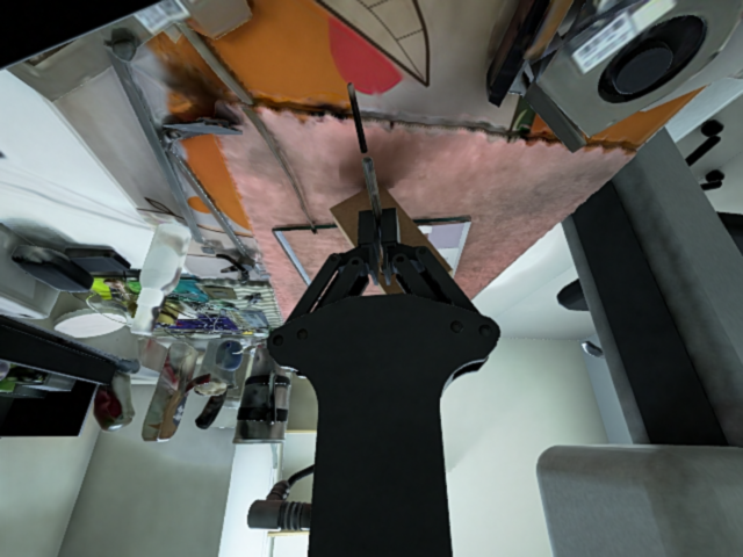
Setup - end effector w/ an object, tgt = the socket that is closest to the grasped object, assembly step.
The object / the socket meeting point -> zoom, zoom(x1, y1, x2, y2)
zoom(350, 230, 470, 350)
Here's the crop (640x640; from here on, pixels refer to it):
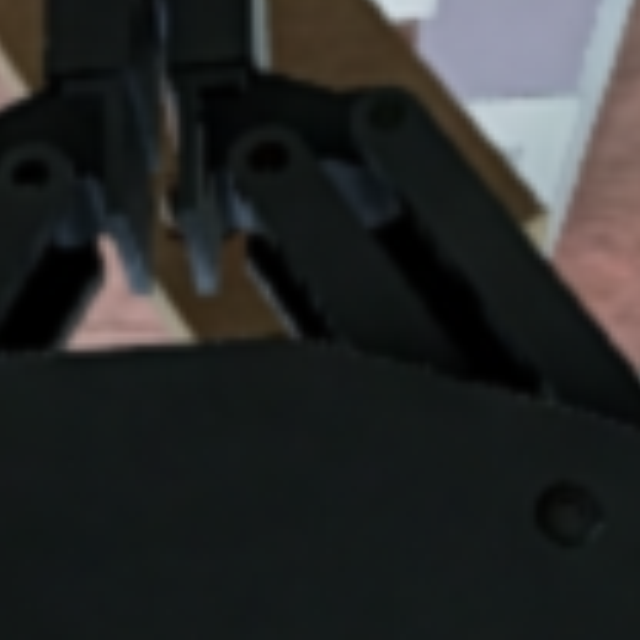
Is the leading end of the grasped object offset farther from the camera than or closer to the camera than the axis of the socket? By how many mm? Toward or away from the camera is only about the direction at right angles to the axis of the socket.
15 mm closer
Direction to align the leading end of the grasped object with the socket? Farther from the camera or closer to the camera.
farther
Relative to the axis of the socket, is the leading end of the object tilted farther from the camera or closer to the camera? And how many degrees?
Can't tell exactly from this view: probably between 18 degrees closer and 26 degrees farther. A closer look or another angle would help.
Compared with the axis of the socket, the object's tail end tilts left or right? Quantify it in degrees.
Hard to tell from this view: somewhere between 10 degrees left and 33 degrees right. A closer look or another angle would help.
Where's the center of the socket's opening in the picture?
[203, 202]
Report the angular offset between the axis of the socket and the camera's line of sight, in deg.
28
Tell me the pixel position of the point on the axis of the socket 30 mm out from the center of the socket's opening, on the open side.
[178, 80]
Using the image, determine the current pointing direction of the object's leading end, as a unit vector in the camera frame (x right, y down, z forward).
[0.16, 0.57, 0.80]
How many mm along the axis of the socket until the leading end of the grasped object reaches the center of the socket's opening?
25 mm
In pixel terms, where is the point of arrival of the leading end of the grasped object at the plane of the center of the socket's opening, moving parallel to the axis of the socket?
[223, 301]
